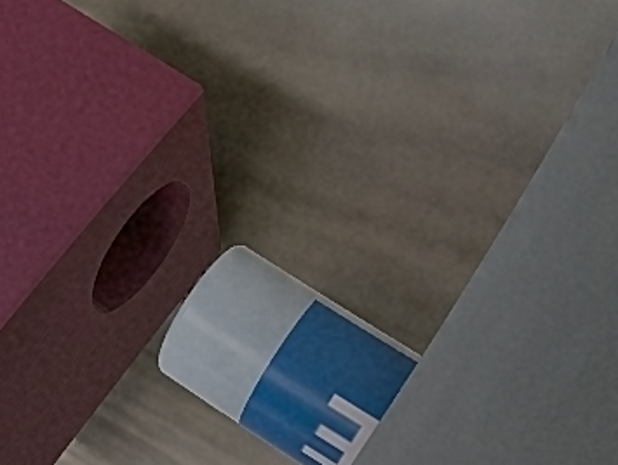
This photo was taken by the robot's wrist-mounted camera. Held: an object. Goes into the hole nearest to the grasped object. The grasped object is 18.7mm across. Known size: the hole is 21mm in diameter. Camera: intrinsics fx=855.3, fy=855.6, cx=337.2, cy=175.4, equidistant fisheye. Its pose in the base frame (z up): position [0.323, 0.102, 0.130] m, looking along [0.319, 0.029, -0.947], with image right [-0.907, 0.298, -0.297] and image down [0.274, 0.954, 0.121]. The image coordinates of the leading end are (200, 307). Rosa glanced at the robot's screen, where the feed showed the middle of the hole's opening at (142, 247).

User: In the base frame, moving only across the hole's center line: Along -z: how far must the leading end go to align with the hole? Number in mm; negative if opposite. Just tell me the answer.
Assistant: 5.8

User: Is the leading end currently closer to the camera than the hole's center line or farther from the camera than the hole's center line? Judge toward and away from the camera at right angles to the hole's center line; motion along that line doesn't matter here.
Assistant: closer

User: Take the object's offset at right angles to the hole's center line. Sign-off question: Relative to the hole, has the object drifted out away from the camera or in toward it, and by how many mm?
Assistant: In toward the camera, 5.5 mm

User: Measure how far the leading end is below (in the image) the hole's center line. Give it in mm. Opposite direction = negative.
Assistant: 2.0

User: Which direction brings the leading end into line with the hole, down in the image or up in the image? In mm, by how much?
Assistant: 2.0 mm up

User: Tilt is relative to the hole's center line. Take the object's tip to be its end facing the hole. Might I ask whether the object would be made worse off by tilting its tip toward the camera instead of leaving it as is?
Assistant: Yes

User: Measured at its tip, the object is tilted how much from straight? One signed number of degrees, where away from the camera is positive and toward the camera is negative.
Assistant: -2°

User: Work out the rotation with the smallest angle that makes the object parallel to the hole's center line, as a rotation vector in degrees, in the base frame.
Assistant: [1, 1, 0]

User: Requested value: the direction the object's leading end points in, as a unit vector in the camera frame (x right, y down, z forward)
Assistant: [-0.85, -0.51, 0.17]

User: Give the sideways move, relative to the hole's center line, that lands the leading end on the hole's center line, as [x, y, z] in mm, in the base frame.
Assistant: [0.5, 0.5, -5.8]

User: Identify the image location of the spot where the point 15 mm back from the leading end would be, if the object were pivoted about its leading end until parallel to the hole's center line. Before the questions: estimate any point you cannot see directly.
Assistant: (301, 375)

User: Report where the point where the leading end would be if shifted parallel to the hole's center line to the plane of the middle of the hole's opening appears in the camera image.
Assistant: (122, 252)

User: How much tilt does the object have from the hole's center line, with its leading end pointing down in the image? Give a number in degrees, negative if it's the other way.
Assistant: 1

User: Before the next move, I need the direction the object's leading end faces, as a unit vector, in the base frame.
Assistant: [0.68, -0.73, 0.03]

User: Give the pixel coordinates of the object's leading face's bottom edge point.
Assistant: (159, 369)

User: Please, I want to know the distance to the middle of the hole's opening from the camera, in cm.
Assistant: 11.5 cm

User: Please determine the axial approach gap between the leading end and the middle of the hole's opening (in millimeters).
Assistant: 12.5
